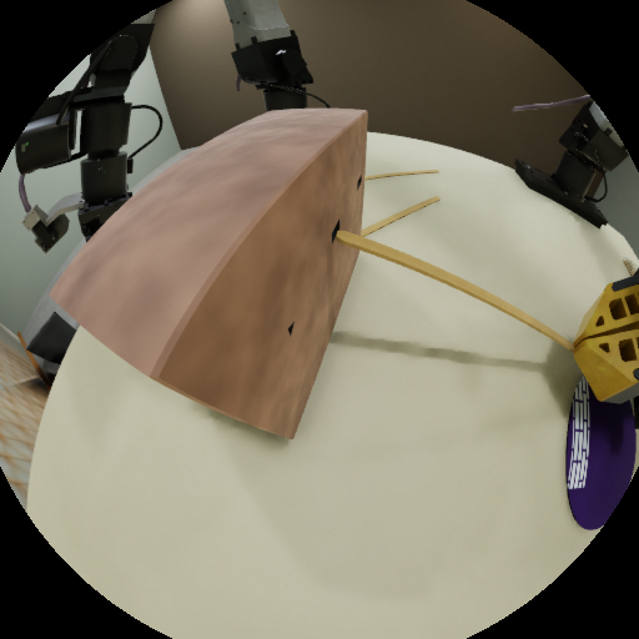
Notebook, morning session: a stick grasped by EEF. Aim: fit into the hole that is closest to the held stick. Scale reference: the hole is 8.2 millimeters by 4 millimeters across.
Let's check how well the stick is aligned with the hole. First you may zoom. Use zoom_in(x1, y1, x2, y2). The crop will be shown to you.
zoom_in(260, 160, 440, 340)
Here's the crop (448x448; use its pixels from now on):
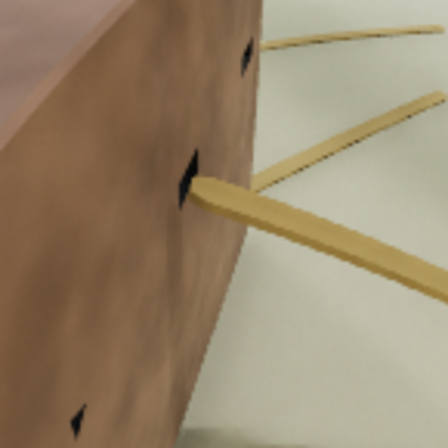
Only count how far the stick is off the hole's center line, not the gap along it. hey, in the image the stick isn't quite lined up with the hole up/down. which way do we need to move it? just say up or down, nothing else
up
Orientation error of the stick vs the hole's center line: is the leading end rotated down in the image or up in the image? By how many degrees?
Up, 8 degrees
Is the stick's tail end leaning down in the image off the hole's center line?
Yes
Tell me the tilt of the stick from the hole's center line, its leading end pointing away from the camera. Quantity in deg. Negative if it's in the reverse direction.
-15
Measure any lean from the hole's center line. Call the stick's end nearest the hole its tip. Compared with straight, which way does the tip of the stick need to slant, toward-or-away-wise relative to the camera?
Away from the camera
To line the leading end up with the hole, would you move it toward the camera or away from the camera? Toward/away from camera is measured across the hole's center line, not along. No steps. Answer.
Away
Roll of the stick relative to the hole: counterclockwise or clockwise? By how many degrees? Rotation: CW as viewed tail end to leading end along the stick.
Unclear from this view: somewhere between 20 degrees clockwise and 12 degrees counterclockwise. I'd look again from closer, or from another side.
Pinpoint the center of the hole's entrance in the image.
[189, 177]
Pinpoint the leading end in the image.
[190, 187]
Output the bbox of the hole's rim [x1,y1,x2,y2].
[180, 147, 197, 207]
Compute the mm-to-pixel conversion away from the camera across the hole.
1.7
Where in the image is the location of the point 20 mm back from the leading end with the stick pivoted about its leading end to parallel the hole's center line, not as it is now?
[358, 223]
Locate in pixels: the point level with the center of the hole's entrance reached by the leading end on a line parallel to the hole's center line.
[171, 184]
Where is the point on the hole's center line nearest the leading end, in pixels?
[206, 180]
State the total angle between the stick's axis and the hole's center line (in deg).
17 degrees
